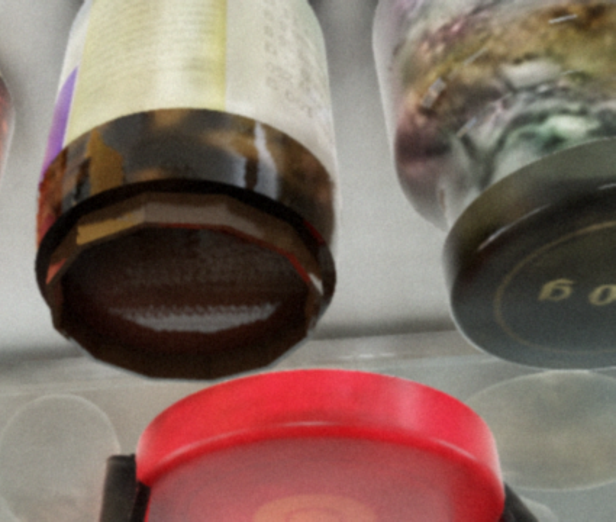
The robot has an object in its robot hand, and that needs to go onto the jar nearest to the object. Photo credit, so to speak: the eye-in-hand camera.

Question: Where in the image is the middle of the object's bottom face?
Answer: (310, 462)

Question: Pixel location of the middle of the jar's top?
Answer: (182, 312)

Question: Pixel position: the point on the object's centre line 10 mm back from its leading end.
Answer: (313, 514)

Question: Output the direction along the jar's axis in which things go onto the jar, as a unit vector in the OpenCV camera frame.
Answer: [0.06, -0.77, 0.63]

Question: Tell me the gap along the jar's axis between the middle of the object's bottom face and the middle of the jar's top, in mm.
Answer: 32.4 mm

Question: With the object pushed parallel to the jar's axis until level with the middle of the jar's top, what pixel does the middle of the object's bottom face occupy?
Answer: (300, 318)

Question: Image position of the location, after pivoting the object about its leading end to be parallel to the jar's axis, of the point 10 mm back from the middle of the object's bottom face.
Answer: (313, 515)

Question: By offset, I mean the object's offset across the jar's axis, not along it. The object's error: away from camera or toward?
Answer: Away from the camera.

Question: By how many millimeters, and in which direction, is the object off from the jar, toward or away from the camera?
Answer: 2.3 mm away from the camera

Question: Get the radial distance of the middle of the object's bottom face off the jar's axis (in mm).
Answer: 24.6 mm
